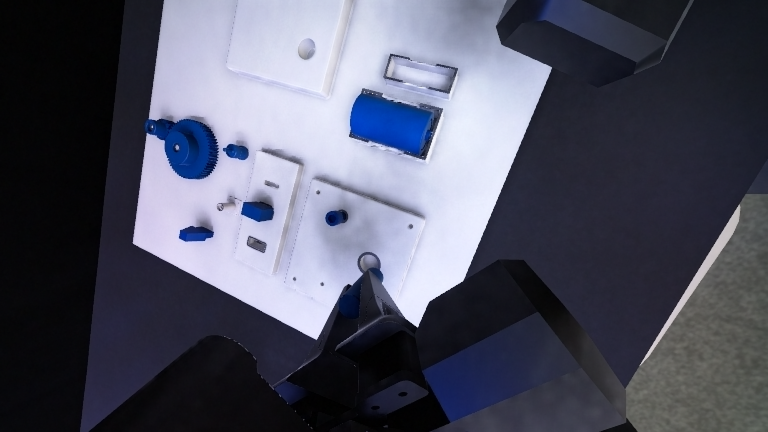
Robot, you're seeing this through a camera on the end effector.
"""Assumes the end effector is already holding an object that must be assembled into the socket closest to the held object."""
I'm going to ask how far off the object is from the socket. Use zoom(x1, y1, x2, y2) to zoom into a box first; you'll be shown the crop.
zoom(320, 230, 420, 330)
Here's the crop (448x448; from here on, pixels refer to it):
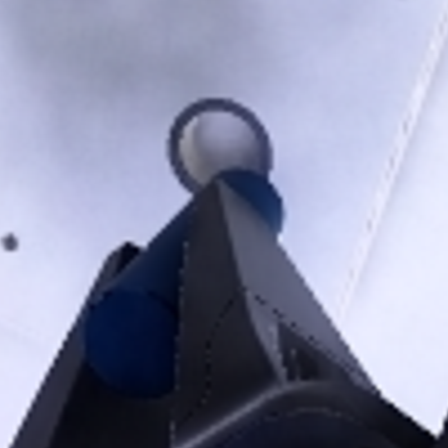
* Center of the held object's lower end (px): [242, 210]
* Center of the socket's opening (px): [219, 152]
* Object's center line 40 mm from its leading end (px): [160, 313]
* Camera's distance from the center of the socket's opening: 21.5 cm
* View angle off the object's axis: 27.4 deg
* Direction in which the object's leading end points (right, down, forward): [0.25, -0.12, 0.96]
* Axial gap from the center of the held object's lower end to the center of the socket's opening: 20 mm
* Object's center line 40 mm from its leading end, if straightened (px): [160, 308]
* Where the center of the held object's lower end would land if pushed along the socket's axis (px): [271, 175]
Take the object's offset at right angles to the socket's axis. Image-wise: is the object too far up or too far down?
Too far down
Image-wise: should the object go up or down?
Up
